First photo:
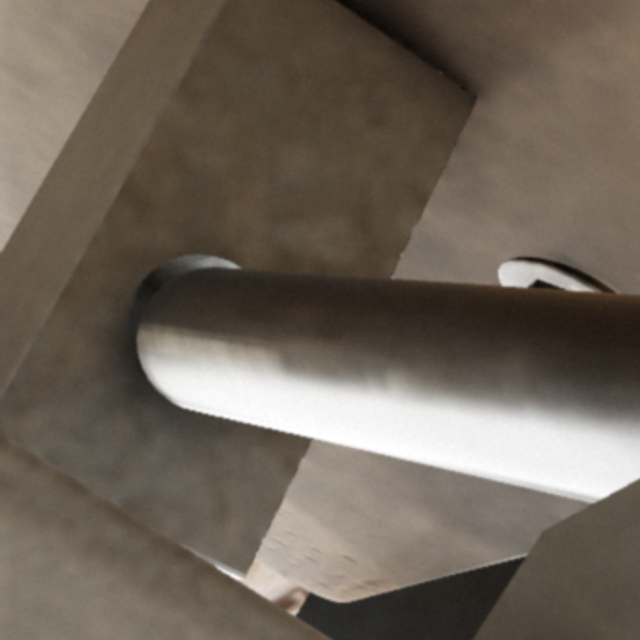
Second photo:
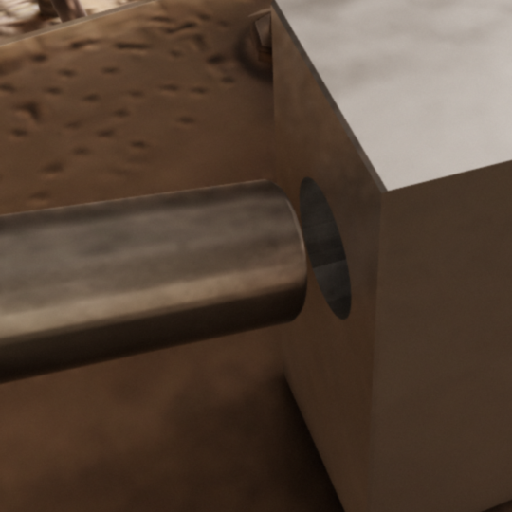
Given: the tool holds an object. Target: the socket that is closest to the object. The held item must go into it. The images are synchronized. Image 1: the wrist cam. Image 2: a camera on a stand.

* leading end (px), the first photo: (212, 339)
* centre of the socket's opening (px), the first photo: (202, 328)
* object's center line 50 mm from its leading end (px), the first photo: (353, 359)
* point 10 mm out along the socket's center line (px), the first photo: (234, 322)
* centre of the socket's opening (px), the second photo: (324, 248)
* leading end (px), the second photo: (279, 250)
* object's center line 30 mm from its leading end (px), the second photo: (44, 291)
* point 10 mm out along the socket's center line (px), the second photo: (254, 267)
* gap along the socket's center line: 6.6 mm
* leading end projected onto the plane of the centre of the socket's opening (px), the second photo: (325, 238)
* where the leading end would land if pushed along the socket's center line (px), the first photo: (191, 343)
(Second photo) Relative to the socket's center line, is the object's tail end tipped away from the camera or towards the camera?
towards
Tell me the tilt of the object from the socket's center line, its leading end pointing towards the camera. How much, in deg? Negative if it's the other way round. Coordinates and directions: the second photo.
-8
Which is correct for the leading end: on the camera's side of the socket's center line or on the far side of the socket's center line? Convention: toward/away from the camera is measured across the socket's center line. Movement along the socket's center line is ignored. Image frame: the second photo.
camera's side
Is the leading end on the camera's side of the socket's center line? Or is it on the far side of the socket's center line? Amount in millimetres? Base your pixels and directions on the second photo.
camera's side, 2.2 mm
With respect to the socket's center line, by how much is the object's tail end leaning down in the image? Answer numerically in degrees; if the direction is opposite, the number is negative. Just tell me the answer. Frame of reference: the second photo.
-5
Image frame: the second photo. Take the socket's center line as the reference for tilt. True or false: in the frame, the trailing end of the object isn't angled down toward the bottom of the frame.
True
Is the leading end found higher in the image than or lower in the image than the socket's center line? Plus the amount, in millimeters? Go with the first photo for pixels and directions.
lower, 1.7 mm
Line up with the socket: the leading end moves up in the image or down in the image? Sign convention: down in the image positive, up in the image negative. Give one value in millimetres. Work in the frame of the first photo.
-1.7
